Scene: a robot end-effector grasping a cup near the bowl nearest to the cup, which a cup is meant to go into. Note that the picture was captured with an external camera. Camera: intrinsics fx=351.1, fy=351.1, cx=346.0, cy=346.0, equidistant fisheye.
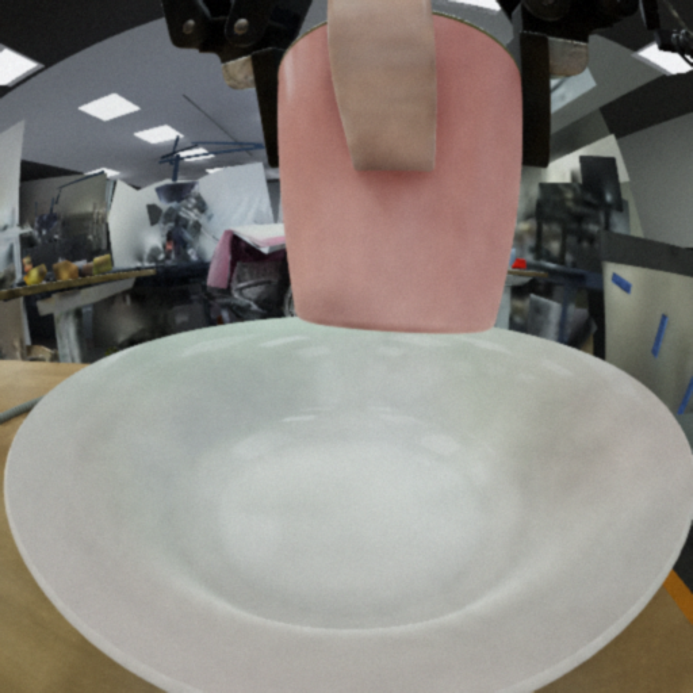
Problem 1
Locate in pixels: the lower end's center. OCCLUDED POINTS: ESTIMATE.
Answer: (394, 322)
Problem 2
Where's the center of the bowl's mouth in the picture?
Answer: (350, 364)
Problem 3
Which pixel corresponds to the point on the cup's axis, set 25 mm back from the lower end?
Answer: (398, 223)
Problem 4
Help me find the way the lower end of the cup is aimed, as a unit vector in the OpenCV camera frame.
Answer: [-0.04, 0.99, 0.16]
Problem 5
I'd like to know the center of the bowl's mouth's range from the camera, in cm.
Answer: 9.0 cm
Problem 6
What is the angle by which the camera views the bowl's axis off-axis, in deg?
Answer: 73
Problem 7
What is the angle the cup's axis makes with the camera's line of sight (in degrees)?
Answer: 85
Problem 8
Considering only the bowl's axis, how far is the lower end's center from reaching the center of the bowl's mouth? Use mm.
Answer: 10.8 mm
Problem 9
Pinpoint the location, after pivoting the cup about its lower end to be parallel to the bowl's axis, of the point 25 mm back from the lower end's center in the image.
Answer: (396, 222)
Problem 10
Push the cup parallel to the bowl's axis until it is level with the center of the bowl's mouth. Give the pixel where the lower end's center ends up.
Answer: (393, 363)
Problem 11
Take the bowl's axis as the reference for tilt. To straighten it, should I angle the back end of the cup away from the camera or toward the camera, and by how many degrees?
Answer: Toward the camera, 5 degrees
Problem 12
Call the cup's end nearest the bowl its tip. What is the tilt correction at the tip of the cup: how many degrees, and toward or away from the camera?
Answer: 5° away from the camera
